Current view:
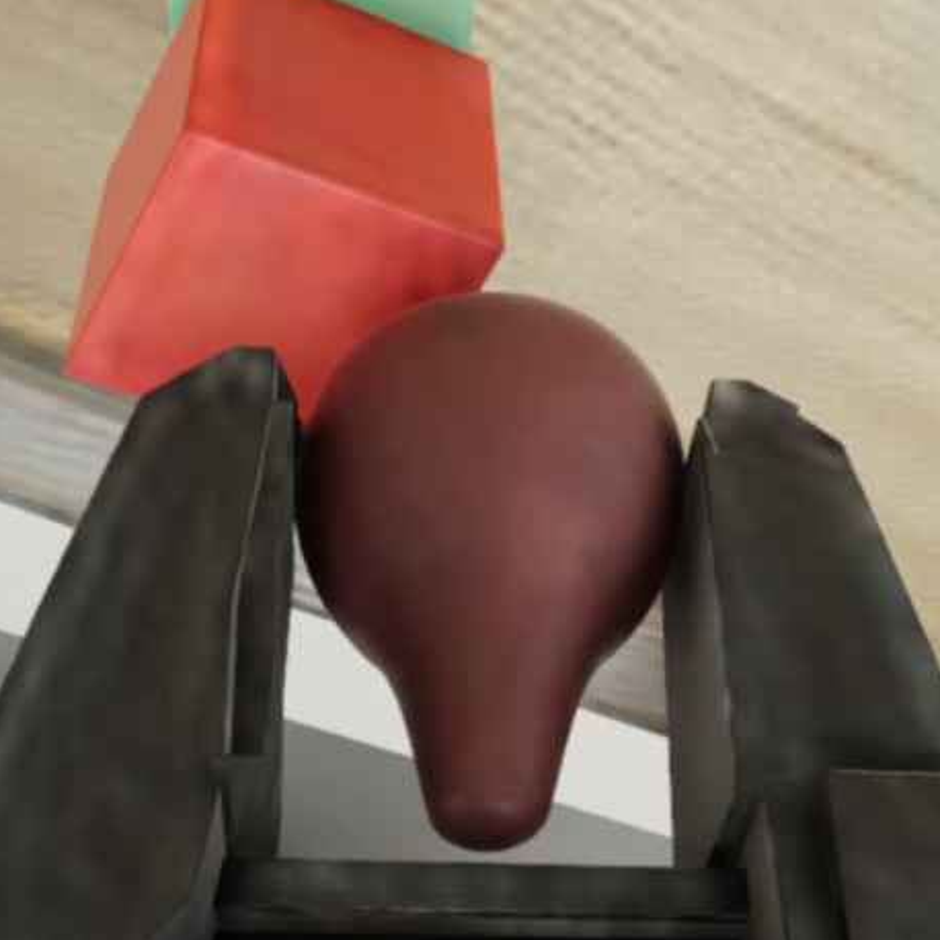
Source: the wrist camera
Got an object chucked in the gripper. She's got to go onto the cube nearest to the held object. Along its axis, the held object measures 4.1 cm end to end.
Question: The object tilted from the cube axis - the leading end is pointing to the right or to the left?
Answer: right

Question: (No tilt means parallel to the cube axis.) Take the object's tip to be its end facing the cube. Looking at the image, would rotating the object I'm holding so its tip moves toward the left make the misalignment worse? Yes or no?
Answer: No

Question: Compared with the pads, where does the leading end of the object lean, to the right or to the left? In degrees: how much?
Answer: 0°

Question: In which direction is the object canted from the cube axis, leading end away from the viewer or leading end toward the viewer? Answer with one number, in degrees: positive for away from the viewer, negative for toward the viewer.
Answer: -1

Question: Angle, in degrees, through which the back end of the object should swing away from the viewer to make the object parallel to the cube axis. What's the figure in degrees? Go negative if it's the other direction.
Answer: -1

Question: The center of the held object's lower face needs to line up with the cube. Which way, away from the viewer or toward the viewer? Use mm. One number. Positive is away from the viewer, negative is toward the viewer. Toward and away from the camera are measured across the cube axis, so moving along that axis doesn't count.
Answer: -6.3

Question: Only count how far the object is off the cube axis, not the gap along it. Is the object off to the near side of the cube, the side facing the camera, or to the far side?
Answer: far

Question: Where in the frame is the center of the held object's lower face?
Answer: (491, 410)

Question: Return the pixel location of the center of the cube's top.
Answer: (283, 310)

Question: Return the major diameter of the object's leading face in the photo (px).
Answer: 336

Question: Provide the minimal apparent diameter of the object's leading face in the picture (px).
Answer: 236

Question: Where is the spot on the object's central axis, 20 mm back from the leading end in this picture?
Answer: (490, 592)

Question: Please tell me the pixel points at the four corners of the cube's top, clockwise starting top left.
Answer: (169, 121), (514, 241), (377, 466), (58, 377)

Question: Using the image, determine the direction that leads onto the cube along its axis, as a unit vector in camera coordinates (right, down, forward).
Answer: [-0.11, -0.64, 0.76]

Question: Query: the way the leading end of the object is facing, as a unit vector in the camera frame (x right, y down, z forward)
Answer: [-0.05, -0.65, 0.76]

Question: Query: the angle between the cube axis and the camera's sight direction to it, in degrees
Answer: 41

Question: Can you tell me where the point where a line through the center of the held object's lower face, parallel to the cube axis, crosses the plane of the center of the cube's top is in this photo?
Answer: (488, 362)

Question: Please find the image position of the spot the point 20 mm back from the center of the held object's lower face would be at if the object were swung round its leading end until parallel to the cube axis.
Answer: (504, 589)

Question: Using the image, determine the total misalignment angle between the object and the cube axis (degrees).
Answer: 3
